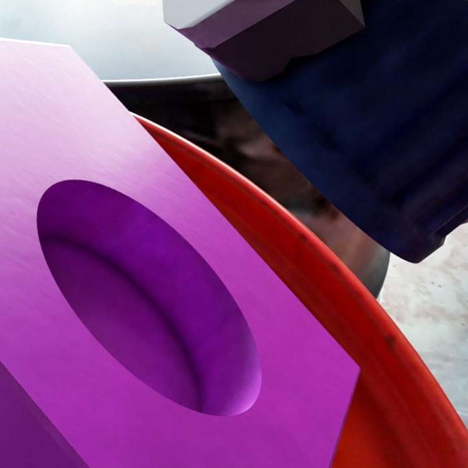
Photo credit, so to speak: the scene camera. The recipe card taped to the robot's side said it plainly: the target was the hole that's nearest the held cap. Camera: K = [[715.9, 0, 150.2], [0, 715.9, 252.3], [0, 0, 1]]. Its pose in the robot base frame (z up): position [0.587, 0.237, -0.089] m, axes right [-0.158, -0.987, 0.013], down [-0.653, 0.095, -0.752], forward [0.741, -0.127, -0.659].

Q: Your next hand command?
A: It's lined up and straight, so guide it straight in.
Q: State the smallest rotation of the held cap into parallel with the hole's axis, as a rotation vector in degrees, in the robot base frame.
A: [-1, 0, 0]
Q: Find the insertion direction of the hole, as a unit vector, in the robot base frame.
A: [0.00, 0.65, -0.76]
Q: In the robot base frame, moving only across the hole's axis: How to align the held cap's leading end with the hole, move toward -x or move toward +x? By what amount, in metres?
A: -x, 0.0005 m
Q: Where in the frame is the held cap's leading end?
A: (314, 139)
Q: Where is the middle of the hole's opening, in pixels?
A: (157, 288)
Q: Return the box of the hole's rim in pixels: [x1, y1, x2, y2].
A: [37, 179, 261, 416]
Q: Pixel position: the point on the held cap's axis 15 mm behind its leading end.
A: (392, 68)
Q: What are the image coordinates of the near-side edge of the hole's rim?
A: (99, 342)
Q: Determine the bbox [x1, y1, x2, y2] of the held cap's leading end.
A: [200, 24, 422, 263]
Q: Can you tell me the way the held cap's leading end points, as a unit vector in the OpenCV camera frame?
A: [-0.66, 0.62, 0.41]
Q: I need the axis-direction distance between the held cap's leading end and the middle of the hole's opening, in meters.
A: 0.0369 m
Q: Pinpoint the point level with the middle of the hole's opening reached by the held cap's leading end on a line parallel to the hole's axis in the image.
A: (156, 286)
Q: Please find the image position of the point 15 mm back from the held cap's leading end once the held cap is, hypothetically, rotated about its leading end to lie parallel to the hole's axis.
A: (391, 67)
